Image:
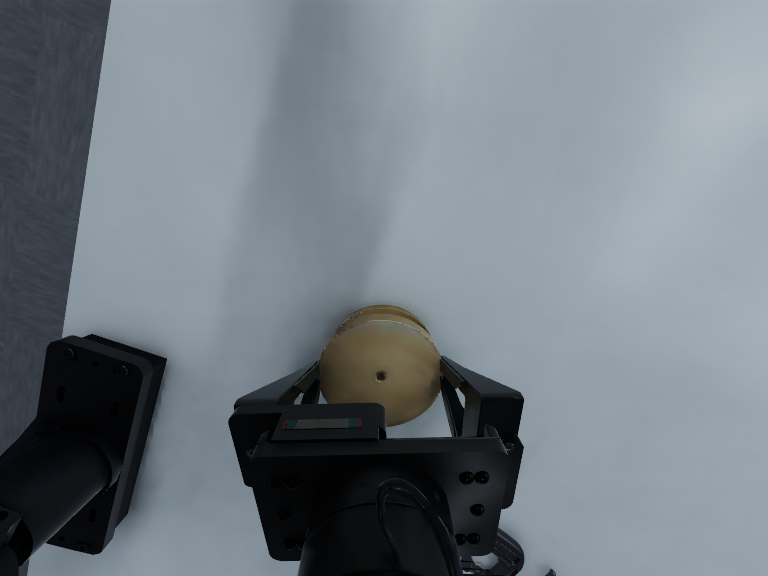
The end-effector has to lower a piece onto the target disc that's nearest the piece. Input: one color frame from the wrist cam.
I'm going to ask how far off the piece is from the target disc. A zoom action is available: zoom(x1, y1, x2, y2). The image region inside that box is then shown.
zoom(260, 250, 480, 470)
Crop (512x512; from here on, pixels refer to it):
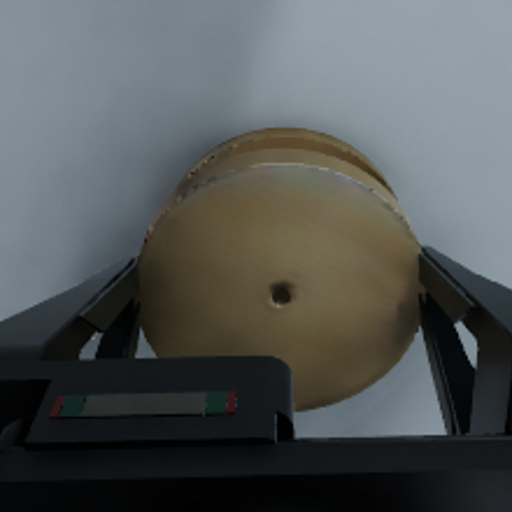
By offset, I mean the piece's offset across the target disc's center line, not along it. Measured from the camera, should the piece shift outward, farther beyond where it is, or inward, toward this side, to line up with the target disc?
Outward
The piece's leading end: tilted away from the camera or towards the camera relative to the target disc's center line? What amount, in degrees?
Towards, 5.6°
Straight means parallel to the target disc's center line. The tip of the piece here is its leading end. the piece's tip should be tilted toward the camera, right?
no
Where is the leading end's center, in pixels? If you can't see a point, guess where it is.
(281, 276)
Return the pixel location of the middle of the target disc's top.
(284, 257)
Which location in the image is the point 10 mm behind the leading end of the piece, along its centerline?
(281, 295)
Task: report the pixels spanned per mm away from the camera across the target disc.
2.6
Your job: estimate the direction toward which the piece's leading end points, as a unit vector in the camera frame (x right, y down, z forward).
[-0.02, -0.32, 0.95]
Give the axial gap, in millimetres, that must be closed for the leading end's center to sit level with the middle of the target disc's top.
21.5 mm
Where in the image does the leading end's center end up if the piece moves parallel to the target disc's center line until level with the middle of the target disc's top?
(280, 246)
